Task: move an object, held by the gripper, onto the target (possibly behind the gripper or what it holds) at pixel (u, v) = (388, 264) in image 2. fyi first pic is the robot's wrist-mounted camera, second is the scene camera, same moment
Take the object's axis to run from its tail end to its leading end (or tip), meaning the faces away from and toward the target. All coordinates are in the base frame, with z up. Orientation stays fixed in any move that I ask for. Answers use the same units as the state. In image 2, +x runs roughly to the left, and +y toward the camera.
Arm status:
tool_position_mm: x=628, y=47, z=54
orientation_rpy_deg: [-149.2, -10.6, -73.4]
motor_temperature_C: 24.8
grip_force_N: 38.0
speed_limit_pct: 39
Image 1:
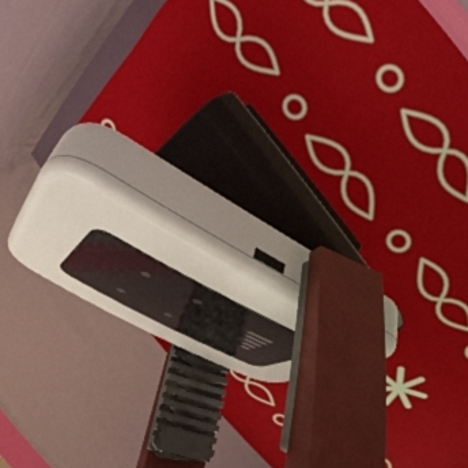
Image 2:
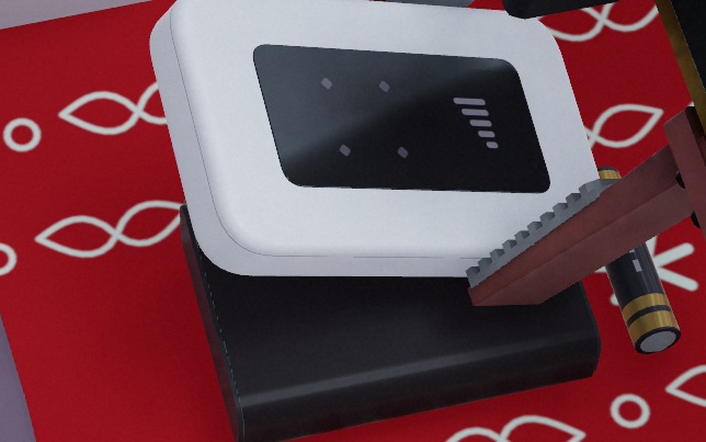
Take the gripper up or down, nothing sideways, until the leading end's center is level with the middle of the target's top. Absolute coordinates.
x=628, y=47, z=28
